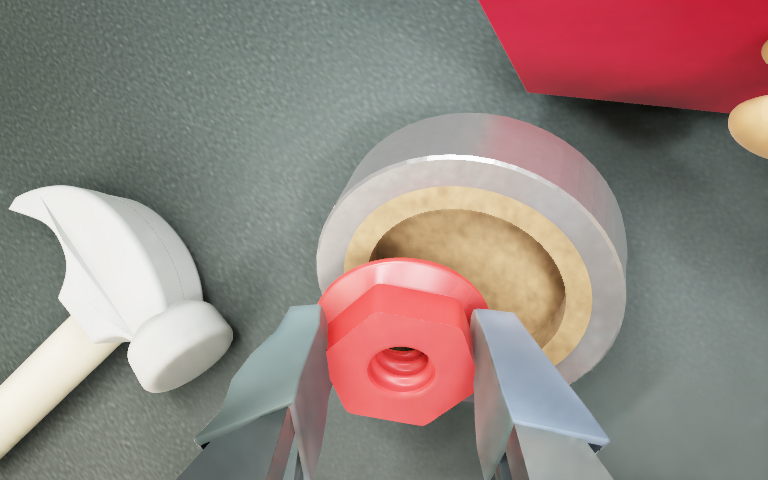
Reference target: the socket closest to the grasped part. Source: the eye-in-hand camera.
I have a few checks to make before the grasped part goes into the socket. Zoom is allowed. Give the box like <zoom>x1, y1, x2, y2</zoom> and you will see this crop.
<zoom>190, 40, 630, 480</zoom>
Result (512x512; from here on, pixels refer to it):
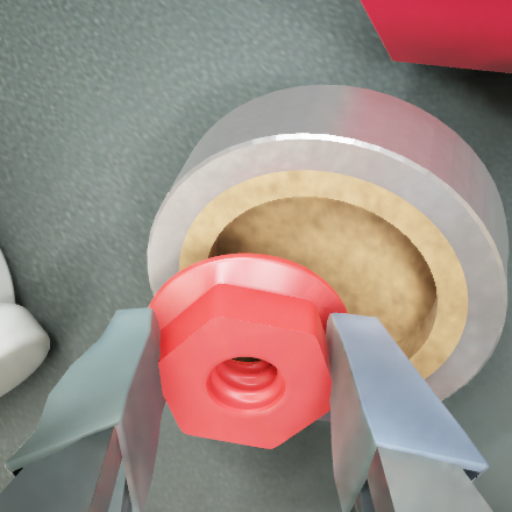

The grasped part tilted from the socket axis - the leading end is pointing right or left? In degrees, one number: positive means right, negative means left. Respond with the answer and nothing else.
-12

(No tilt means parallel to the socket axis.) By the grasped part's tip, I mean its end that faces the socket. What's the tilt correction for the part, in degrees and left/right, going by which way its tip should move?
12° right

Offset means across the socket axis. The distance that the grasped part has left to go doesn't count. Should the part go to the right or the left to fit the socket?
It should go to the right.

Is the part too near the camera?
No

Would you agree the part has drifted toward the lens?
No
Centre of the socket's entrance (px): [317, 295]
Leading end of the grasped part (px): [247, 334]
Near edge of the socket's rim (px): [349, 203]
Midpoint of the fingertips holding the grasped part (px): [247, 327]
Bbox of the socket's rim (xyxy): [206, 196, 437, 381]
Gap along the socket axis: 6.6 mm
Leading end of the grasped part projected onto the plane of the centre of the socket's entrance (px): [255, 310]
